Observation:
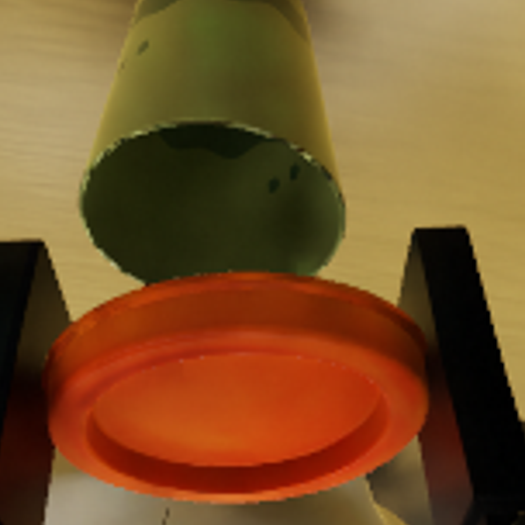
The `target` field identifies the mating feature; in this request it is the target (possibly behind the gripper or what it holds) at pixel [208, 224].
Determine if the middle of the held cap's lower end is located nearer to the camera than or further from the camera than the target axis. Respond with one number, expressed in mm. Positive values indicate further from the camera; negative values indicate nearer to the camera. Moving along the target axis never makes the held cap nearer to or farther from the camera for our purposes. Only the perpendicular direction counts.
-4.1
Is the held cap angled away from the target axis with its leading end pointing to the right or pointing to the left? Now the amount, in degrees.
8° left
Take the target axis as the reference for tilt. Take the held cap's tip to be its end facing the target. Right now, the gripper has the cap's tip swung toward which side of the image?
Left
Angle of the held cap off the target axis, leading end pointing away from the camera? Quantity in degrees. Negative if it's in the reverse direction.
+1
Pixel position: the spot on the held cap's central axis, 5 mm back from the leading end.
[237, 414]
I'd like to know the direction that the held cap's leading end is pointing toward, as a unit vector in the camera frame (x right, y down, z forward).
[-0.02, -0.77, 0.64]
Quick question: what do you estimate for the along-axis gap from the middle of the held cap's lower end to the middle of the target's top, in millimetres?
30.8
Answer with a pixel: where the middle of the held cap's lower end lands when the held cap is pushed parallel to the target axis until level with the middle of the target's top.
[254, 213]
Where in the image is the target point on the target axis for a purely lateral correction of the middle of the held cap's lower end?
[182, 388]
